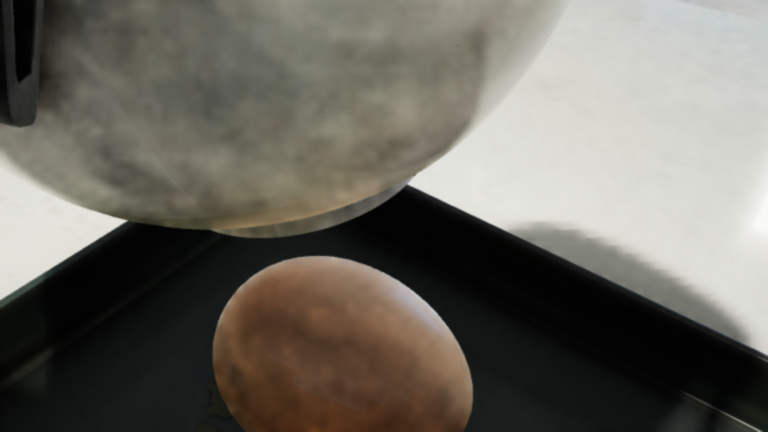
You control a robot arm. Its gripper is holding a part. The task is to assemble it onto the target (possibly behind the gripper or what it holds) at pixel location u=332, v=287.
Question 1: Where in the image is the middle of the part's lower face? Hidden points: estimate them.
(302, 158)
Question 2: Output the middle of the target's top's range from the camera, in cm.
18.1 cm
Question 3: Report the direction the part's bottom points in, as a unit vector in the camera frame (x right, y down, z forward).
[0.17, 0.80, 0.58]
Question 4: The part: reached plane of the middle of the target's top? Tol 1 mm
No
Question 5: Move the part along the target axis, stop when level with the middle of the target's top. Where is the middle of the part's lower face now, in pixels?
(300, 283)
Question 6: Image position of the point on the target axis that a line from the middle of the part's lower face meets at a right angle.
(338, 162)
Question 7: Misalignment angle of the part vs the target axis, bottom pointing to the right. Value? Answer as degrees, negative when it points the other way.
13.9
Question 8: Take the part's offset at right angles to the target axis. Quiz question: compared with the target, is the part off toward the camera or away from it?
Away from it
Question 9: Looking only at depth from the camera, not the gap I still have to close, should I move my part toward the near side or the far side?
Toward the near side.
